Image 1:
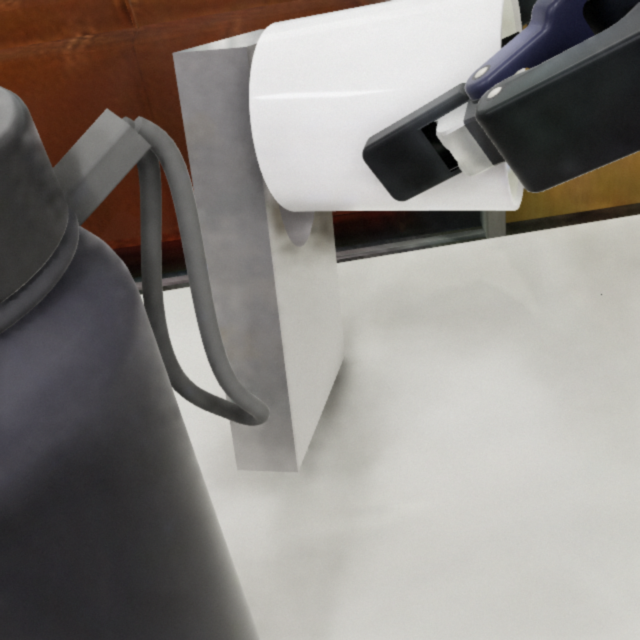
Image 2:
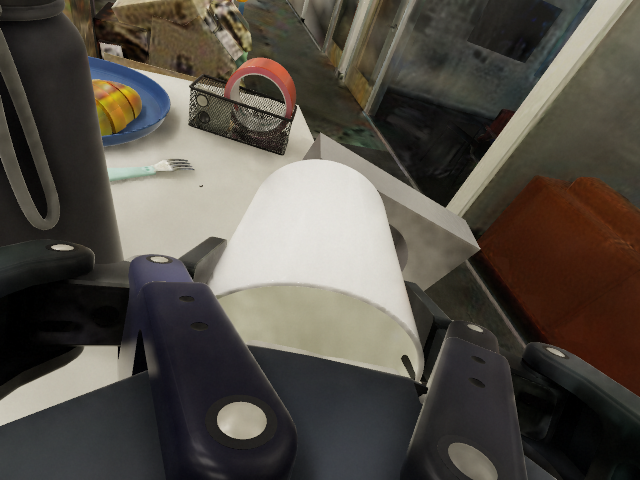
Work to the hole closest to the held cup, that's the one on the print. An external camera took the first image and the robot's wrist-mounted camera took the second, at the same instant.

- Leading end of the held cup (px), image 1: [286, 119]
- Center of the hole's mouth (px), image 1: [297, 159]
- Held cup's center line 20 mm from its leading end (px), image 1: [340, 114]
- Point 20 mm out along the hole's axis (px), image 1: [345, 157]
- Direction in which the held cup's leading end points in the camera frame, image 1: [-0.94, 0.00, 0.34]
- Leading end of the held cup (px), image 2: [318, 220]
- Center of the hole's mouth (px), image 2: [347, 261]
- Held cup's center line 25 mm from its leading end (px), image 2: [314, 252]
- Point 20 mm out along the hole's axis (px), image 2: [349, 288]
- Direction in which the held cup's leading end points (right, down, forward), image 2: [0.07, -0.60, 0.79]
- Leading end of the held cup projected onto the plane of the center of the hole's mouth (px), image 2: [318, 213]
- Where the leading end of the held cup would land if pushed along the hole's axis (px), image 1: [269, 120]
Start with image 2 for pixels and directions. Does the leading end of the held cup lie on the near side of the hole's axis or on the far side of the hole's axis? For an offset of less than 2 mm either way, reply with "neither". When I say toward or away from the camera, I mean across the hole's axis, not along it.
Near side
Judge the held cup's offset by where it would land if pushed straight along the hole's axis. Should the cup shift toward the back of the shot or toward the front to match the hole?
Toward the back
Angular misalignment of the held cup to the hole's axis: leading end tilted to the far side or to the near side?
Far side
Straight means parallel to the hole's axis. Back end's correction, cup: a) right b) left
a
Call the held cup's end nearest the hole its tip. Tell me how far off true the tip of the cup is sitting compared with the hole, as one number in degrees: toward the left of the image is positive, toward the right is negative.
-4°
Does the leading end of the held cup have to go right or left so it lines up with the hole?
Right
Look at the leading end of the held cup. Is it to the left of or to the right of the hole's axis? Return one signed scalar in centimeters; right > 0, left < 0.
-1.42
